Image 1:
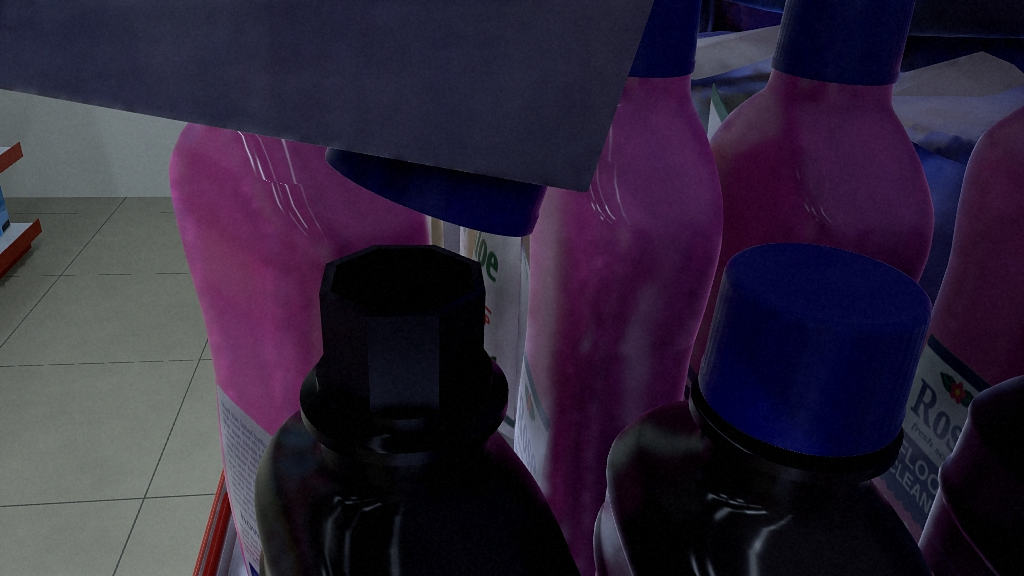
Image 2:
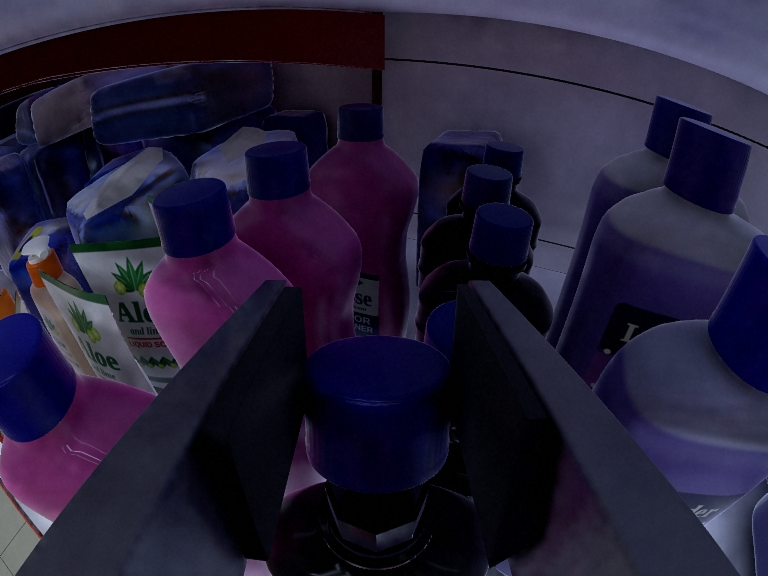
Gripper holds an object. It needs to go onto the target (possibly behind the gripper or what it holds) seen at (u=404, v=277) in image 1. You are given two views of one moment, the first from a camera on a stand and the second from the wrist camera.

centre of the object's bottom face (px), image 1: (431, 193)
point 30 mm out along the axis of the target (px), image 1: (400, 49)
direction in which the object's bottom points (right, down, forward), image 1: [-0.36, 0.90, 0.26]
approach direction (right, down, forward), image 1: [-0.05, 0.89, 0.46]
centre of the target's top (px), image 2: (377, 485)
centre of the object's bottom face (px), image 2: (377, 445)
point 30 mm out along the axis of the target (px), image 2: (377, 407)
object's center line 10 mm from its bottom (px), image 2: (377, 403)
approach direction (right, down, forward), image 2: [-0.01, 0.80, 0.60]
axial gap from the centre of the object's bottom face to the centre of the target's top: 1.15 cm
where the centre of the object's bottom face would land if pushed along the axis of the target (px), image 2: (377, 470)
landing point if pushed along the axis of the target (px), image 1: (431, 272)

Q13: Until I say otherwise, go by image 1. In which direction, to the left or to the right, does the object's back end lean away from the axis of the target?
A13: right

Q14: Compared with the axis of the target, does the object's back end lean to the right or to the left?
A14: right

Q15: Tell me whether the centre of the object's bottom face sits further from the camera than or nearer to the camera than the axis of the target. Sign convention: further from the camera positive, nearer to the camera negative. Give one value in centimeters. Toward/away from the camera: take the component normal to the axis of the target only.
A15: 0.15

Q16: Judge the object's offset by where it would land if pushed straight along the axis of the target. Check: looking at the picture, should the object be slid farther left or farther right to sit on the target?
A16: Farther left

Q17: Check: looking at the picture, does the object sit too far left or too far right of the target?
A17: Too far right

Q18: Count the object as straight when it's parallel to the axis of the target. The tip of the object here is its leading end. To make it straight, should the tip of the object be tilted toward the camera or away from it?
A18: The tip should be tilted 9° away from the camera.

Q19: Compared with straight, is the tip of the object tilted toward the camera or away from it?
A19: The tip is tilted 9° toward the camera.

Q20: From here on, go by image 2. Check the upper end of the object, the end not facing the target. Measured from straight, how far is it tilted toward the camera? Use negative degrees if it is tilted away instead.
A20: -21°
